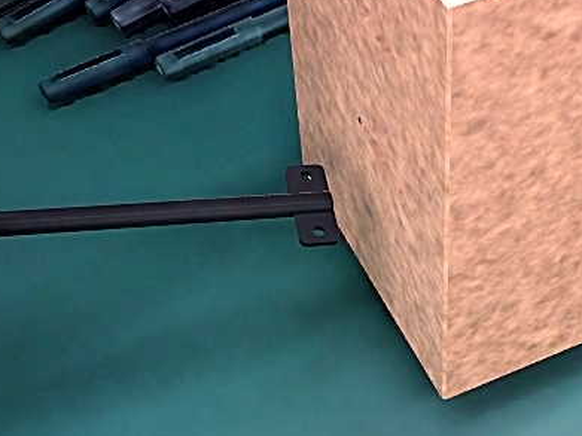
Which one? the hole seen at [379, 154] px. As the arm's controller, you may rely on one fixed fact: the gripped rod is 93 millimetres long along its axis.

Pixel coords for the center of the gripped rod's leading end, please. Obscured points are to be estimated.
(331, 202)
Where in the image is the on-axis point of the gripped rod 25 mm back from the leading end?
(195, 211)
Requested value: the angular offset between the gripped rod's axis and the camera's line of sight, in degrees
77
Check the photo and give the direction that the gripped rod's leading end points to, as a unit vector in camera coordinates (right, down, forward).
[0.93, -0.08, 0.36]
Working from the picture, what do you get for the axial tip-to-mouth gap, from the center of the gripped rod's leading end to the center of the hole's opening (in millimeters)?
9.2
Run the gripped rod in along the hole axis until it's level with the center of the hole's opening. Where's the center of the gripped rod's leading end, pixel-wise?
(377, 186)
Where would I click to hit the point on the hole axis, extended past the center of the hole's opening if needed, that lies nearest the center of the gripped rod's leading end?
(333, 170)
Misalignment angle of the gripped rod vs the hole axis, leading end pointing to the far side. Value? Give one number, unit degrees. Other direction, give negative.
0
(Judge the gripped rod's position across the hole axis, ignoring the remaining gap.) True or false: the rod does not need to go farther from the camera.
True
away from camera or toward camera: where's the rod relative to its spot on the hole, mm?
away from camera, 9.3 mm
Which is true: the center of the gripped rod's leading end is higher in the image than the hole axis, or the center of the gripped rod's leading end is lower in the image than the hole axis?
Lower
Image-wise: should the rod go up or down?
Up
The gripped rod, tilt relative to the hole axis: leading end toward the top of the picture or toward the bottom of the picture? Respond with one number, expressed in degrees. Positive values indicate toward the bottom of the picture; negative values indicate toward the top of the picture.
15
